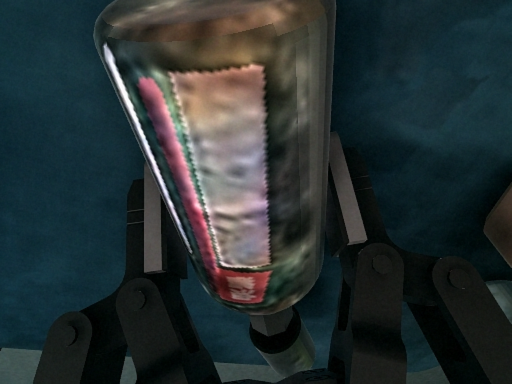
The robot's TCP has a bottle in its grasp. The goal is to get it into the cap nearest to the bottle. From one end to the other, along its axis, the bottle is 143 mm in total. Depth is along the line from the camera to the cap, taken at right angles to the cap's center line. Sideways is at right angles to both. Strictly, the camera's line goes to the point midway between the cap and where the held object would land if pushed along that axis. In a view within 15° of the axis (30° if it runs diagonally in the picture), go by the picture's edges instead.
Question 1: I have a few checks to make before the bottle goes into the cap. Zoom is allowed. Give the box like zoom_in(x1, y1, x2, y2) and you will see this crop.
zoom_in(150, 194, 340, 384)
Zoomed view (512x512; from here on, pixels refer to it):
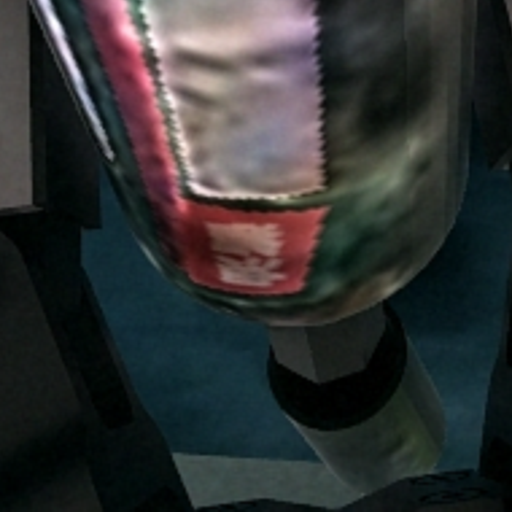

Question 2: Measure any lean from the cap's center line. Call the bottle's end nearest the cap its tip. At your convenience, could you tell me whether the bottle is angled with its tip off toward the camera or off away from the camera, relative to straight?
Away

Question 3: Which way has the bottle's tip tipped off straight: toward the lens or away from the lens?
Away from the lens, by 9.3°.

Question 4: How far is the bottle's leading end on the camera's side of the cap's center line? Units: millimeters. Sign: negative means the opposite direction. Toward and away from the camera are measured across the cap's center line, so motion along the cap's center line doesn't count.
-3.2
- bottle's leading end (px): (324,323)
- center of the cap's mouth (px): (335,355)
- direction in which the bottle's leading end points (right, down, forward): [0.11, 0.71, 0.69]
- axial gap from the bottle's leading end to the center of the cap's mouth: 5.5 mm
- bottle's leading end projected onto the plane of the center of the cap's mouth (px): (333,337)
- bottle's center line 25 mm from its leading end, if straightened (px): (279,251)
